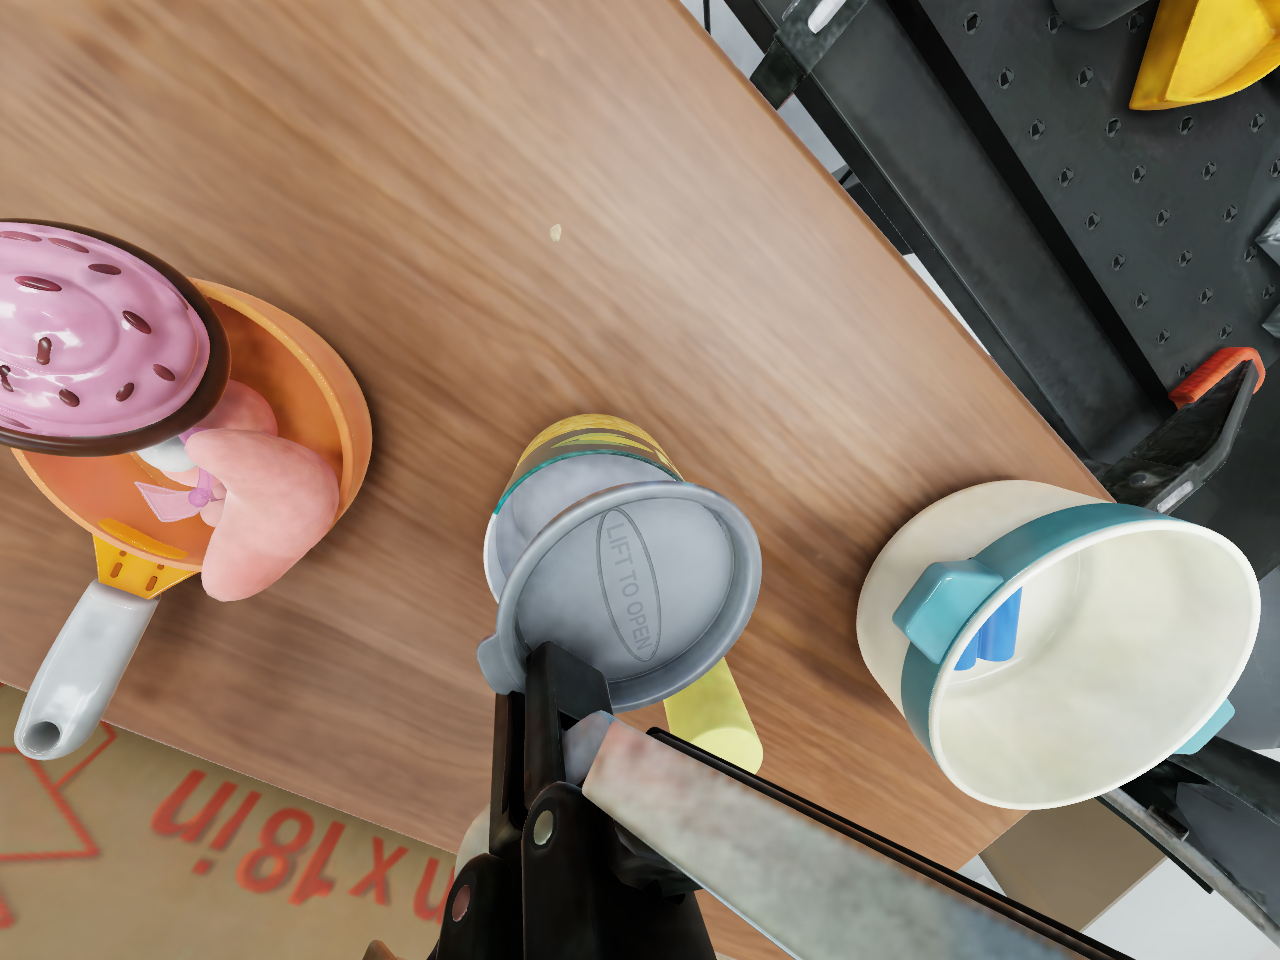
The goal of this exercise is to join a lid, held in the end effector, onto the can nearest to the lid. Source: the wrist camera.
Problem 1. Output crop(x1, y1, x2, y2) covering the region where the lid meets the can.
crop(350, 340, 770, 760)
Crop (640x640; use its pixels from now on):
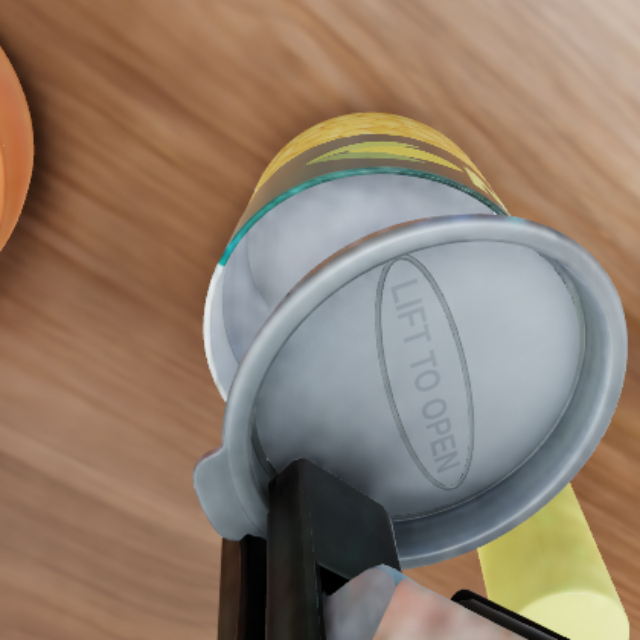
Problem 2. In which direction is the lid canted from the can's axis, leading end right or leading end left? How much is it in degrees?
Left, 12°
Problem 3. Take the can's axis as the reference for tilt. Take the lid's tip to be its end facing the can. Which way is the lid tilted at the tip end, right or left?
Left
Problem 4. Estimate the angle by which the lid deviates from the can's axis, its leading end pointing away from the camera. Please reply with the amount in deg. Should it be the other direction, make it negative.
-6
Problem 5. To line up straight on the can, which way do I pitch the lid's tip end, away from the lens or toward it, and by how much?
Away from the lens, 6°
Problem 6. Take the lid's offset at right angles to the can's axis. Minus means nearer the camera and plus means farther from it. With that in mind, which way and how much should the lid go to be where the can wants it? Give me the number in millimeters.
-0.9 mm
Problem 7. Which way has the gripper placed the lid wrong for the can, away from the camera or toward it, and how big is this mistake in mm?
Away from the camera, 0.9 mm.
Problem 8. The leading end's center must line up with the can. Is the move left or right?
Left
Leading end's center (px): [427, 378]
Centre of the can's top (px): [381, 333]
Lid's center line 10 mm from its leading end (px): [447, 416]
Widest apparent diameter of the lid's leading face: 367 px
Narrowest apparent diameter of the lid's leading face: 284 px
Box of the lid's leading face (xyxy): [241, 212, 586, 520]
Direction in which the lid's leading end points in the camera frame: [-0.32, -0.38, 0.87]
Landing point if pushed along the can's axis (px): [419, 332]
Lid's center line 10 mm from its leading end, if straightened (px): [433, 413]
